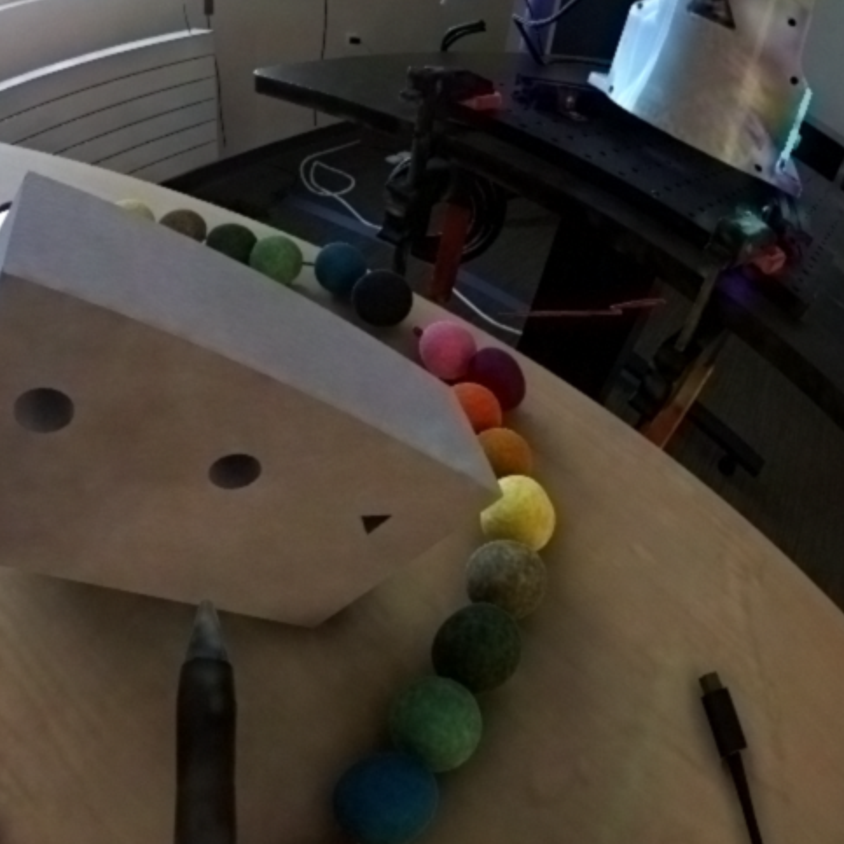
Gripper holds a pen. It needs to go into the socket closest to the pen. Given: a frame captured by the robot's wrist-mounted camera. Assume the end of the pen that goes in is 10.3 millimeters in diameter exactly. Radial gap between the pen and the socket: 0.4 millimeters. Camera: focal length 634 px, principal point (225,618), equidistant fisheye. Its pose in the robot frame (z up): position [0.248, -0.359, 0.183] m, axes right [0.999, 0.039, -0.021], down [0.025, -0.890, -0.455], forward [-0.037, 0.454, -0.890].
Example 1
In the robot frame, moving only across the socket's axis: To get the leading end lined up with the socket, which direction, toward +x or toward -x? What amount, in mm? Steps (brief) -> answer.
Move to the right ≈ 9.5 mm, along [0.98, 0.18, 0.07]
Move away from the viewer ≈ 1.0 mm, along [0.07, 0.01, -1.00]
x: 9.5 × 0.98 + 1.0 × 0.07 = 9.4 mm
Final answer: +x, 9.4 mm
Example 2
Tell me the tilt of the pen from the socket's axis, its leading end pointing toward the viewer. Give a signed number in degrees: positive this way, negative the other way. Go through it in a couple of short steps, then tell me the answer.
Leading end at (206,602)
30 mm back along its center line: (207,763)
If it were straight, that would be at (229,762)
The difference has a component of 1.3 px toward the viewer
At about 1.54 px/mm, that's 1.3 / 1.54 = 0.8 mm
Its rear end leans asin(0.8 / 30) = 2° that way, so its leading end points away from the viewer
Final answer: -2
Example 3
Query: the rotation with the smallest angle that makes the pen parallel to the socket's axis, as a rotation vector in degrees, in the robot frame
[1, 0, 7]
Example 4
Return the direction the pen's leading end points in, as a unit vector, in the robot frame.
[-0.06, 1.00, -0.02]
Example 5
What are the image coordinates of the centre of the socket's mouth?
(234,472)
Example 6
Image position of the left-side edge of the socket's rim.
(208,476)
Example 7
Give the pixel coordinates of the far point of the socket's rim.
(236,488)
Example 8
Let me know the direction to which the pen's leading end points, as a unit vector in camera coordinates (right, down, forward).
[-0.02, -0.88, 0.47]
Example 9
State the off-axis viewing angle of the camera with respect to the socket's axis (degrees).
50 degrees
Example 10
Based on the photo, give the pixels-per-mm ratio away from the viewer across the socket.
3.1
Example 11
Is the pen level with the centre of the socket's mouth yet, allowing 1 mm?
No
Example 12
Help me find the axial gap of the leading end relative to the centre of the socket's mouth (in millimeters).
30.0 mm
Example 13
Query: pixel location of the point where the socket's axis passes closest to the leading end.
(258,596)
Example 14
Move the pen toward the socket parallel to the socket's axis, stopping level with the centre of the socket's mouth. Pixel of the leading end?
(189,476)
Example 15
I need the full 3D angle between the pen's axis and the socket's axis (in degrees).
7 degrees
